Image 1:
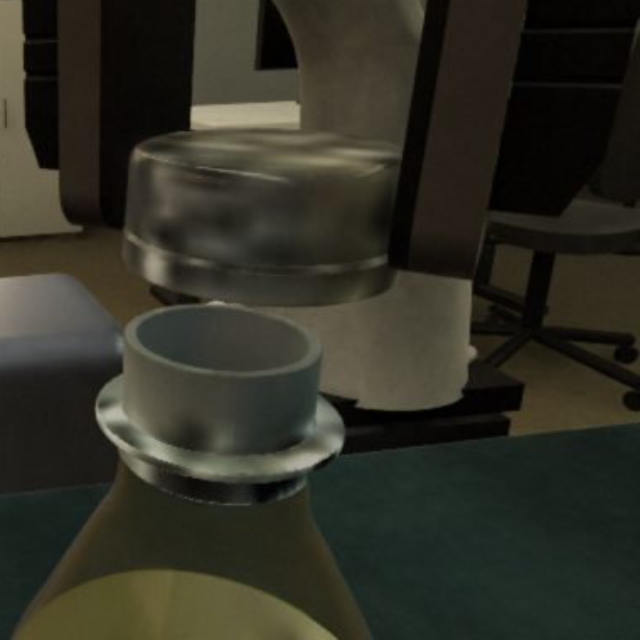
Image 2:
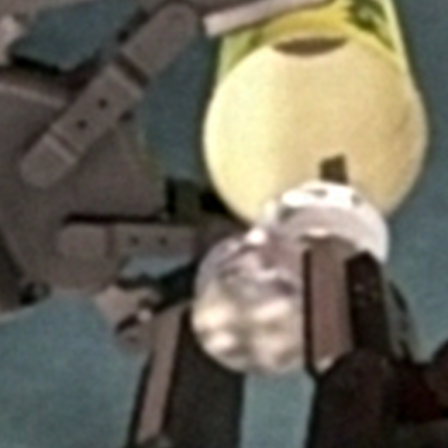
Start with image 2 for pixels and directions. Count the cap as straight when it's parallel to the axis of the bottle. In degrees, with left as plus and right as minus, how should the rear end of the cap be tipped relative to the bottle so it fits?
-2°
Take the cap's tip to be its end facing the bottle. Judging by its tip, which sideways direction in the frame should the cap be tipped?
Left
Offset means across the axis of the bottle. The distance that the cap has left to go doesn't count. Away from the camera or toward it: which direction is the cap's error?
Toward the camera.
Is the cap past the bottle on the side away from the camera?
No
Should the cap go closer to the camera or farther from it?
Farther
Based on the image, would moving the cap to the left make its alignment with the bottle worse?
Yes
